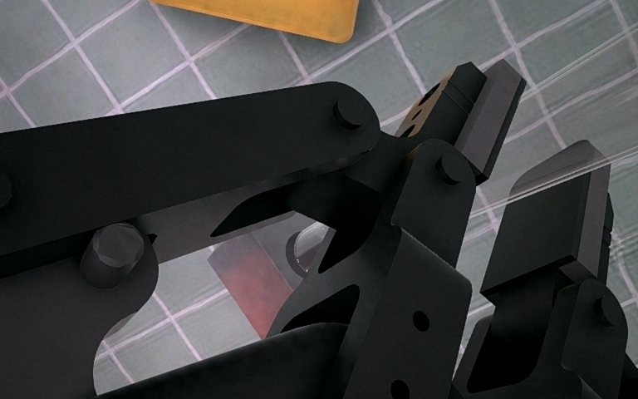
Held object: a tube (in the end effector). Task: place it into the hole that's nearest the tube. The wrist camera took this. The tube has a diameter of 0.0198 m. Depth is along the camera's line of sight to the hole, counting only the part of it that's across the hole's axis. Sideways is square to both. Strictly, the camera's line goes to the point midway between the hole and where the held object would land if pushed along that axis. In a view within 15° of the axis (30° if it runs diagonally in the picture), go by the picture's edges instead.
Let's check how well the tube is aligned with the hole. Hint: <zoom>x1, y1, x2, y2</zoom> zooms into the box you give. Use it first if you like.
<zoom>270, 210, 370, 310</zoom>
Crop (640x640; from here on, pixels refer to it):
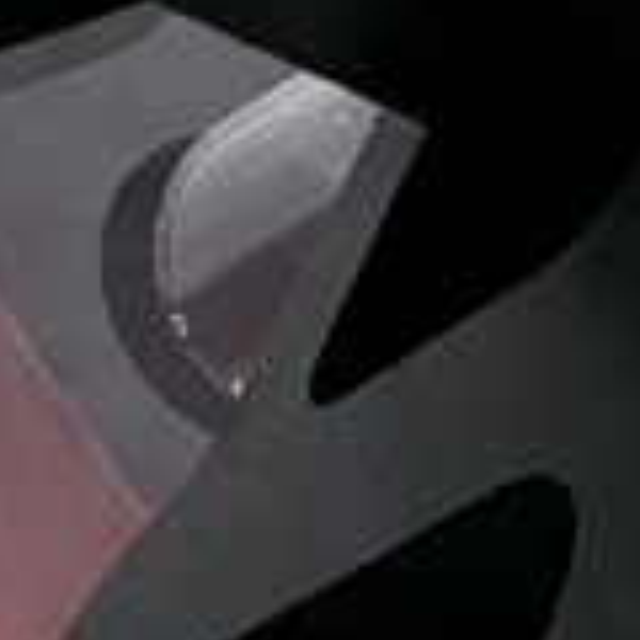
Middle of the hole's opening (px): (250, 288)
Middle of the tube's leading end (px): (304, 261)
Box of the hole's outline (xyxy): [99, 133, 396, 449]
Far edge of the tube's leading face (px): (420, 177)
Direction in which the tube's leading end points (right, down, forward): [-0.39, 0.28, 0.88]
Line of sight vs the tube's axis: 26°
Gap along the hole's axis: 4.1 mm
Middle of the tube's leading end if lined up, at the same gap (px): (282, 264)
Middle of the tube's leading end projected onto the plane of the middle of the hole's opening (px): (272, 285)
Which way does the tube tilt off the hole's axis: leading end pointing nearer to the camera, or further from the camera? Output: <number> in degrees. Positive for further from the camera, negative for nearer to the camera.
12
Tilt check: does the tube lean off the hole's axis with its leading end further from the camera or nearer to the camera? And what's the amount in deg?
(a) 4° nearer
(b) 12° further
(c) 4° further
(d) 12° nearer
b
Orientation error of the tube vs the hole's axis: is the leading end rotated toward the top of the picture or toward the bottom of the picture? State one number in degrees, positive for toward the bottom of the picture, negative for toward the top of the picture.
-4
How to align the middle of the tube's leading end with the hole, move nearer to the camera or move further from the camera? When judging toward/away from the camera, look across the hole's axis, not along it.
Nearer
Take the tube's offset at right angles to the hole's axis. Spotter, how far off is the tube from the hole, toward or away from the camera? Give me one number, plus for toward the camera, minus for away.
-1.5 mm
